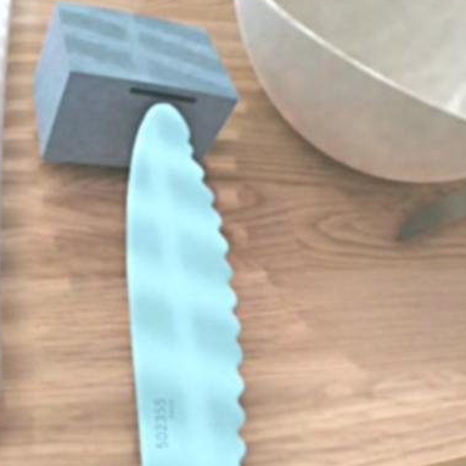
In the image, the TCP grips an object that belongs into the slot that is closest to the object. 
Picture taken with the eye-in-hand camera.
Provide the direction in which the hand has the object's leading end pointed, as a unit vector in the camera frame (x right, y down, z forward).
[-0.02, -0.93, 0.36]
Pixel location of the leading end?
(166, 104)
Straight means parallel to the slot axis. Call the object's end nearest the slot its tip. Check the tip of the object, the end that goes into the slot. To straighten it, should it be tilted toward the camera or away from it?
Away from it
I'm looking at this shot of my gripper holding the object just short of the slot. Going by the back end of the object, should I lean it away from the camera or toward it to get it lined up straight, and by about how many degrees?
Toward the camera, 2°
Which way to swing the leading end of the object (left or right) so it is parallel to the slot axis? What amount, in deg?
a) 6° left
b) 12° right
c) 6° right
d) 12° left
d
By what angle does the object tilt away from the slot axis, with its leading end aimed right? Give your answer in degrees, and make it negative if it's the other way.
12
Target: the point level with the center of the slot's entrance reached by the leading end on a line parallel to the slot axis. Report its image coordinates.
(162, 95)
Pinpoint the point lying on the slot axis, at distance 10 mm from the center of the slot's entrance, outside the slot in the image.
(169, 111)
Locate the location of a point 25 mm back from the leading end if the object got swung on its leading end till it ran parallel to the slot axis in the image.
(180, 147)
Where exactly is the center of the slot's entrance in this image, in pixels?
(164, 95)
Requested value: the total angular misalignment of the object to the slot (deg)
12
